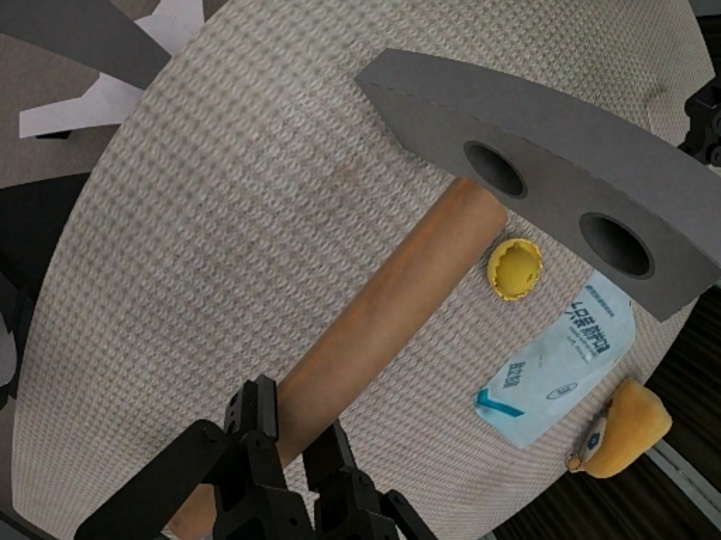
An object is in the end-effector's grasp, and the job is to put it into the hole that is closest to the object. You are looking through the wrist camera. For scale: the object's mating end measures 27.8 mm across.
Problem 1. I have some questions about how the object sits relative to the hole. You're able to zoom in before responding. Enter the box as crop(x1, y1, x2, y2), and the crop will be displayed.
crop(260, 120, 610, 470)
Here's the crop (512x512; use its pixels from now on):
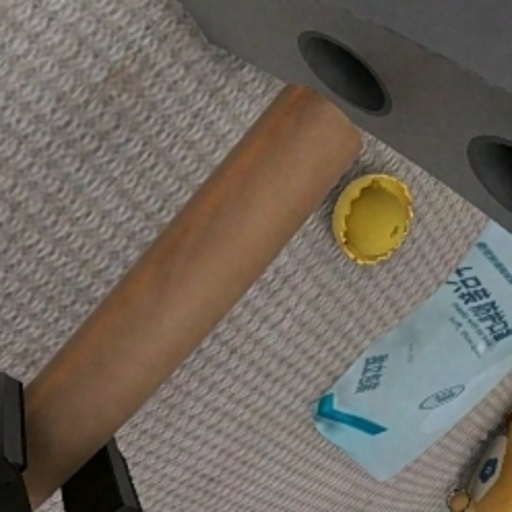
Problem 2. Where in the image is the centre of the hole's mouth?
[343, 74]
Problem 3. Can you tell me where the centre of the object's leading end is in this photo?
[323, 118]
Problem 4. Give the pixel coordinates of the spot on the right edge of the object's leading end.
[361, 150]
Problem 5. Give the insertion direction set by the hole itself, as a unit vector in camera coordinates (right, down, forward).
[0.66, -0.74, -0.10]
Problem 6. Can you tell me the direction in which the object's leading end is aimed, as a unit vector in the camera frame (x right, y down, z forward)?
[0.64, -0.76, -0.06]
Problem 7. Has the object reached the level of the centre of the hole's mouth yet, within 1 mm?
No
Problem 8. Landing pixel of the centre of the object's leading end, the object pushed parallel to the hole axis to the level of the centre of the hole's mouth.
[351, 84]
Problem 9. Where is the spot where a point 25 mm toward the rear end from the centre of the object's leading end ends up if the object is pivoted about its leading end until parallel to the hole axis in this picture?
[265, 184]
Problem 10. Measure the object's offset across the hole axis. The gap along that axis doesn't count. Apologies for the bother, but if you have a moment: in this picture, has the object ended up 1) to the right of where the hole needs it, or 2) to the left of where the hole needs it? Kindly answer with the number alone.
1
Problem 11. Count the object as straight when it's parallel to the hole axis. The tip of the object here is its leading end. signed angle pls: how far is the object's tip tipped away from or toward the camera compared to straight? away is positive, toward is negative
+2°
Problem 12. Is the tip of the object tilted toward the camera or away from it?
away
